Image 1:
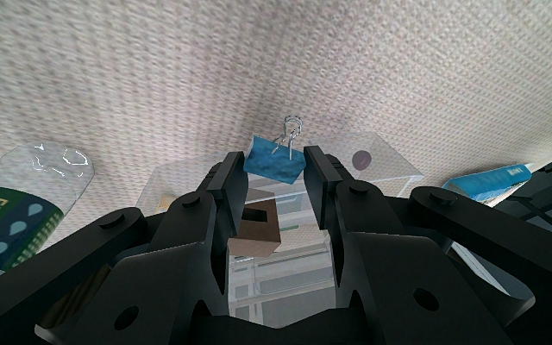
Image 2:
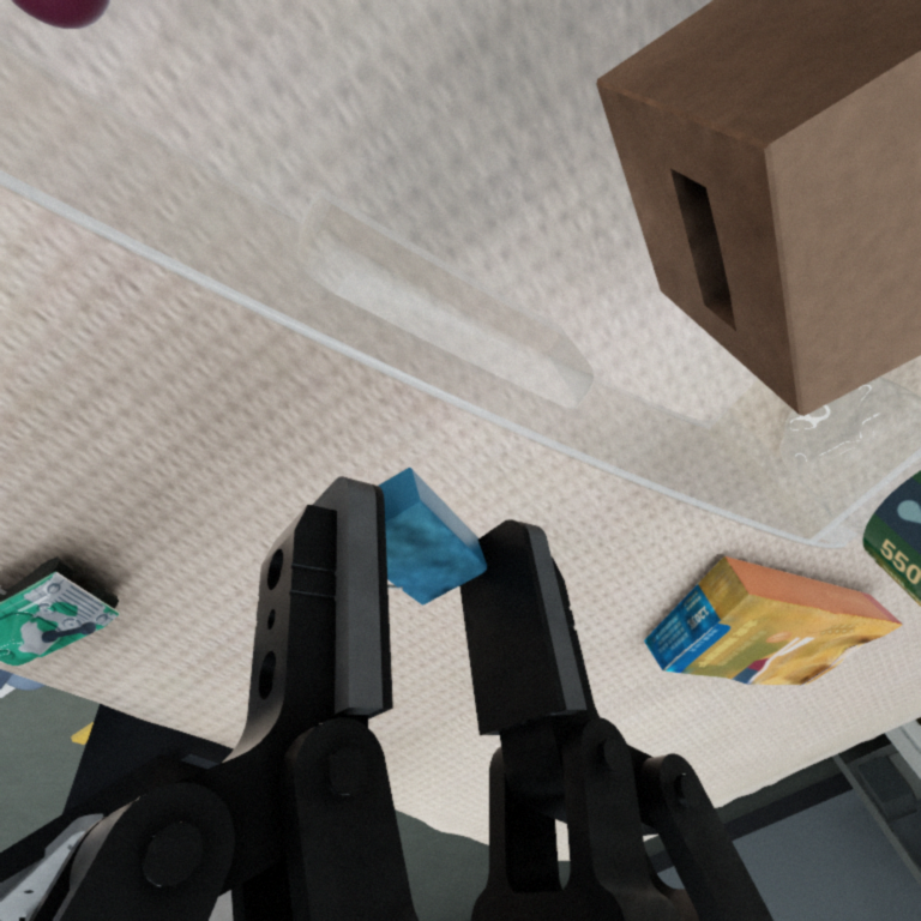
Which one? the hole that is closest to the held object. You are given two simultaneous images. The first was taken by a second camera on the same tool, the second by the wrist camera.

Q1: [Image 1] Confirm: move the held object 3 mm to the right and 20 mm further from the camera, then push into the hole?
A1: Not yet. Twist the held object 4° anticlockwise, as seen from its rear end. Then make that move, and push it straight in.
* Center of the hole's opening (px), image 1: (250, 214)
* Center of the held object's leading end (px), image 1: (268, 172)
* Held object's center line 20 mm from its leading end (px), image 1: (283, 144)
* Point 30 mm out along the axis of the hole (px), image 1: (262, 193)
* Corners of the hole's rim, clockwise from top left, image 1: (233, 205), (266, 210), (267, 222), (232, 218)
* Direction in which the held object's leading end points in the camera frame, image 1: [-0.41, 0.69, 0.60]
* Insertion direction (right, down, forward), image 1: [-0.40, 0.69, 0.60]
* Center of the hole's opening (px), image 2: (705, 254)
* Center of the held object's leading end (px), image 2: (452, 520)
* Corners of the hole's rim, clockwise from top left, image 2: (669, 167), (707, 188), (738, 333), (704, 305)
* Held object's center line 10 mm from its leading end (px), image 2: (410, 544)
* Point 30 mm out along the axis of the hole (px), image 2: (562, 340)
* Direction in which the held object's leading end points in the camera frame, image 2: [0.85, -0.49, -0.17]
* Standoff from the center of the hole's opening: 66 mm
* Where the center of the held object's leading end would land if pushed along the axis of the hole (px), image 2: (770, 346)
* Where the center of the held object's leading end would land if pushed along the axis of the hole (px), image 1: (236, 231)
